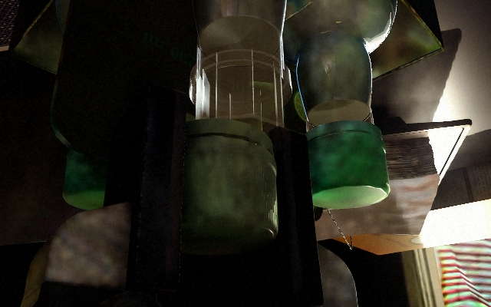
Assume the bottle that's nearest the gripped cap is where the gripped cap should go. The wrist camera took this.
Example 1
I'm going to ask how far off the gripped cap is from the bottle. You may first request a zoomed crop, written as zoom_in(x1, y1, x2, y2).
zoom_in(120, 70, 340, 290)
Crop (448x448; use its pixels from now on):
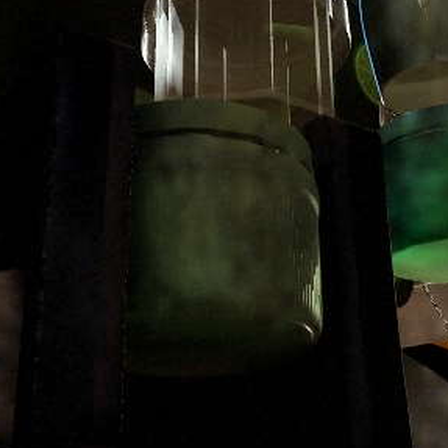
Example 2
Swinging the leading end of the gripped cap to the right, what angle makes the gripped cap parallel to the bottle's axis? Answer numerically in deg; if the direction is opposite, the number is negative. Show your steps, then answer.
Leading end at (192, 160)
20 mm back along its center line: (191, 346)
If it were straight, that would be at (190, 349)
The difference has a component of 1.9 px to the right
At about 10.46 px/mm, that's 1.9 / 10.46 = 0.2 mm
Its tail end leans asin(0.2 / 20) = 1° that way, so its leading end points to the left
Answer: 1
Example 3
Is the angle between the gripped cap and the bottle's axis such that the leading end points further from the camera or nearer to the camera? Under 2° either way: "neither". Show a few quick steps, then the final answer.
If it were straight, the gripped cap would be seen about 66° from end-on
It's seen about 62° from end-on
Its tail end leans 66 - 62 = 4° nearer to the camera, so its leading end points further from the camera
Answer: further
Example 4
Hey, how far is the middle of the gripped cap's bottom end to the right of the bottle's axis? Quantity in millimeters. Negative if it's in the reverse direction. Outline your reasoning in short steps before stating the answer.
Leading end at (192, 160), bottle at (247, 133)
Gap along the axis ≈ 4.9 mm
Pushed straight on, it lands at (193, 118)
Its miss has a component of 54.0 px to the left
Scale that way ≈ 9.18 px/mm
Offset = 54.0 / 9.18 = 5.9 mm
Answer: -5.9
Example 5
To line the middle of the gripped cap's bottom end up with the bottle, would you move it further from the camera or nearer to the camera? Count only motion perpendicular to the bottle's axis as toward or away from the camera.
further
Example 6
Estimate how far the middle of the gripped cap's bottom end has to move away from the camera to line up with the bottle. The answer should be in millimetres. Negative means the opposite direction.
3.5
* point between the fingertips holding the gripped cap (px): (186, 122)
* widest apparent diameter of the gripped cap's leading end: 240 px
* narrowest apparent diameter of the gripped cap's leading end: 112 px
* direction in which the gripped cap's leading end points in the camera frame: [-0.03, -0.89, 0.46]
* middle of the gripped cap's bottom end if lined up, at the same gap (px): (247, 173)
